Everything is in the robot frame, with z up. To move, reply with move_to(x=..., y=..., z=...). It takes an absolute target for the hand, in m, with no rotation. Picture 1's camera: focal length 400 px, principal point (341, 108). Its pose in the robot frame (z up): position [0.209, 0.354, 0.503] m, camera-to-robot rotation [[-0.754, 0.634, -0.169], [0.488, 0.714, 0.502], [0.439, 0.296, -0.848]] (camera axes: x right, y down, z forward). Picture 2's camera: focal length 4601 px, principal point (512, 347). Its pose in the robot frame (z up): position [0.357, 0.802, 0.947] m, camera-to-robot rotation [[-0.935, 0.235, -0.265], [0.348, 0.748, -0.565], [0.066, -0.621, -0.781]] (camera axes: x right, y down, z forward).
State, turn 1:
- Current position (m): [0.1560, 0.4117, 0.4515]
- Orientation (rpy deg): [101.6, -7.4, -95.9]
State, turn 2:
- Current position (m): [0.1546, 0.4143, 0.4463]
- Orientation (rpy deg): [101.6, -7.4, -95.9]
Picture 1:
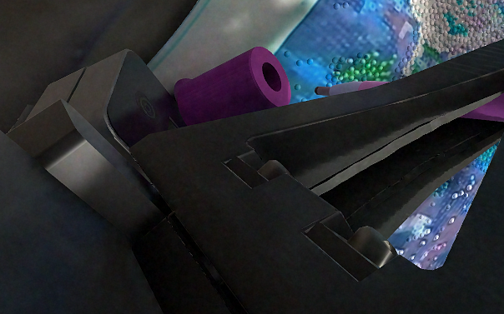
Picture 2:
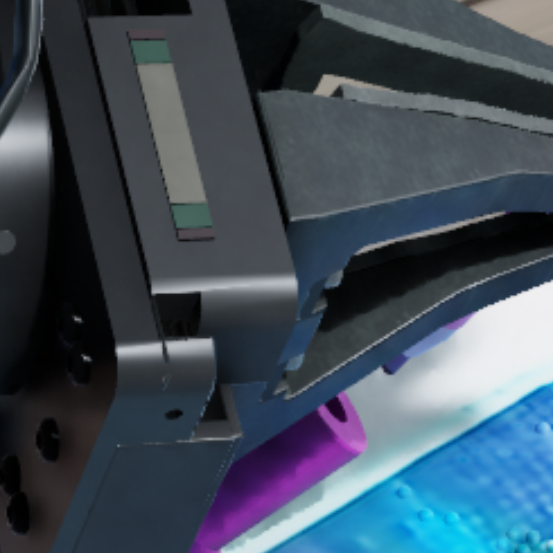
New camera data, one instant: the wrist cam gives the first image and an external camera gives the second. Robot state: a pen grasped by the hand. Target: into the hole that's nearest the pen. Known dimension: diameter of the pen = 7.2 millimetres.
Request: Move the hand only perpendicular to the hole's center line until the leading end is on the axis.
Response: move_to(x=0.1508, y=0.4074, z=0.4407)
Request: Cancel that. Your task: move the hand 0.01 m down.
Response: move_to(x=0.1546, y=0.4143, z=0.4363)
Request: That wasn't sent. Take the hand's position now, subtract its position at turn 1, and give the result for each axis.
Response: [-0.0014, 0.0026, -0.0052]
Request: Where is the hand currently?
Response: [0.1546, 0.4143, 0.4463]
